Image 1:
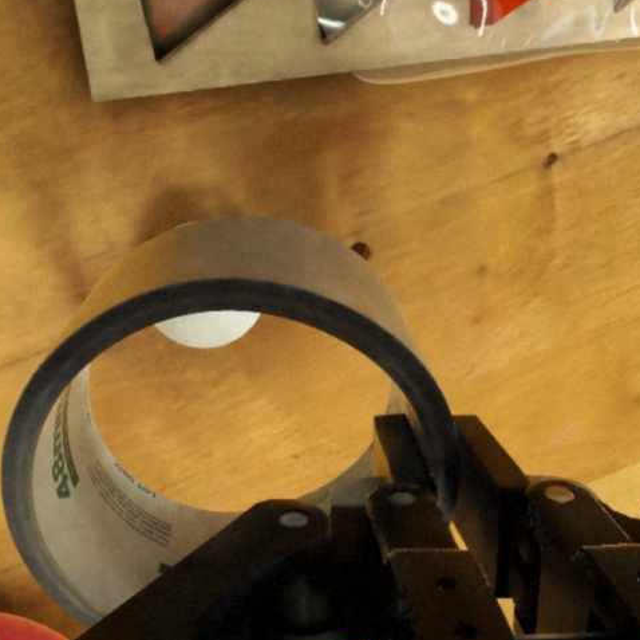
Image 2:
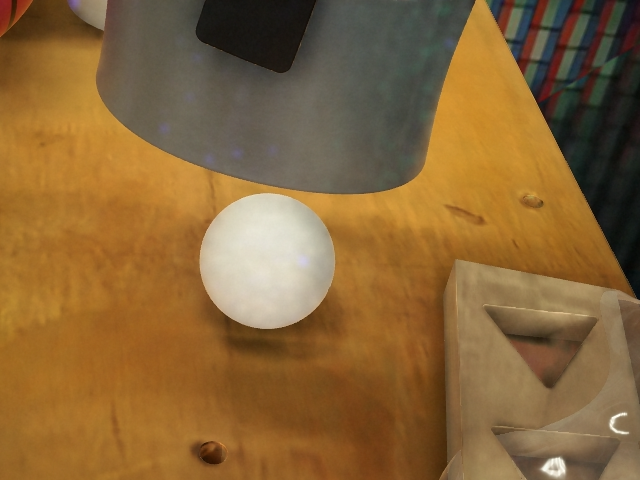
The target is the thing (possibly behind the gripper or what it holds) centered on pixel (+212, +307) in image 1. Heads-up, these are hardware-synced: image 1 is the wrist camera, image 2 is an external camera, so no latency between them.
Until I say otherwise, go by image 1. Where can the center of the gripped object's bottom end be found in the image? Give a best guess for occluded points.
(238, 383)
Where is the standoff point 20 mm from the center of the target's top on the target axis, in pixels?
(222, 335)
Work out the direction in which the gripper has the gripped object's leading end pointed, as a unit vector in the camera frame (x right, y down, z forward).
[-0.02, -0.34, 0.94]
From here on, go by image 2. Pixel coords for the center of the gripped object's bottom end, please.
(264, 111)
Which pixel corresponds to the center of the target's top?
(277, 209)
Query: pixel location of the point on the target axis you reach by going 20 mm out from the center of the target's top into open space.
(289, 152)
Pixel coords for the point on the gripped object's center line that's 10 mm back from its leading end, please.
(272, 76)
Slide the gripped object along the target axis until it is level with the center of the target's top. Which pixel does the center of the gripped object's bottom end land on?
(247, 206)
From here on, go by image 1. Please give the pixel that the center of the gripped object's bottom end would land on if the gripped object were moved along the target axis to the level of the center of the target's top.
(220, 333)
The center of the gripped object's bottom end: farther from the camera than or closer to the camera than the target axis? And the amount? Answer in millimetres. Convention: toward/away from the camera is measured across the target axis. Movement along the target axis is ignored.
farther, 8.6 mm
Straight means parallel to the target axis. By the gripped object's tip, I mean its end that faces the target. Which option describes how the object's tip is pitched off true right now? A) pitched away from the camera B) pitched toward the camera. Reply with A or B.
A
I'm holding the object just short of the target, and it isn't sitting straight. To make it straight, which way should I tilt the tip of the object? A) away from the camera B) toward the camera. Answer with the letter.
B
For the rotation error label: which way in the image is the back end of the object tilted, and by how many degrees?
Left, 11°
